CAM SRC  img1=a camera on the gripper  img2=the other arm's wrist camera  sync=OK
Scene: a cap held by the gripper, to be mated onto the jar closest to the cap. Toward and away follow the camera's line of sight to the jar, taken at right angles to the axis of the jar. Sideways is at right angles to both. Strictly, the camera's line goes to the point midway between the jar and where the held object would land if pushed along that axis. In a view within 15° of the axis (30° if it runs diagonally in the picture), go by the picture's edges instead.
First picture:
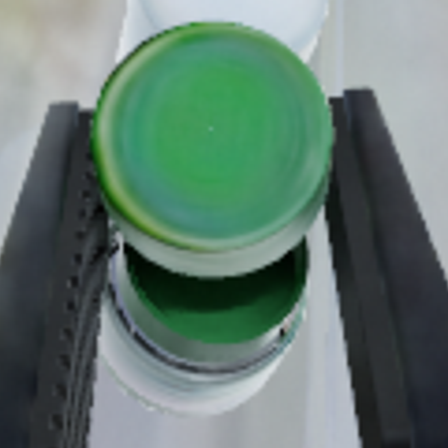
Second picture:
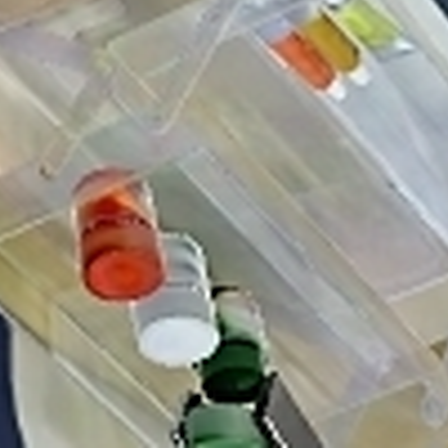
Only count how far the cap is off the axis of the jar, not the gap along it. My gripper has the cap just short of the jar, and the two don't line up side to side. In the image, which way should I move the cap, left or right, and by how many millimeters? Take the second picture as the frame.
Right, 6.1 mm
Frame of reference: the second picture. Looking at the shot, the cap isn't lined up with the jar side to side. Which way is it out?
Left
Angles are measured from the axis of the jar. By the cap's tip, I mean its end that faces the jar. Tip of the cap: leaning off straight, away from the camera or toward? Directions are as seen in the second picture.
Toward
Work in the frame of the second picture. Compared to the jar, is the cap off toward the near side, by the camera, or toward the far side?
Toward the near side, 5.5 mm.
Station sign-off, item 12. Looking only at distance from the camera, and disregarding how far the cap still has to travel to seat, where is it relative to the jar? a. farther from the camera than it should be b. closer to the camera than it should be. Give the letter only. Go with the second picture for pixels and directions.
b
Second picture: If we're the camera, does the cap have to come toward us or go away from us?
away from us
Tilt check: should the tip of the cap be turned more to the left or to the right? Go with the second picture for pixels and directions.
left
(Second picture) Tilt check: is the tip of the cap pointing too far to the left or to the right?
right
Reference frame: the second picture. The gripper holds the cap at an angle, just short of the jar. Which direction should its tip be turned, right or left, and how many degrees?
Left, 8 degrees
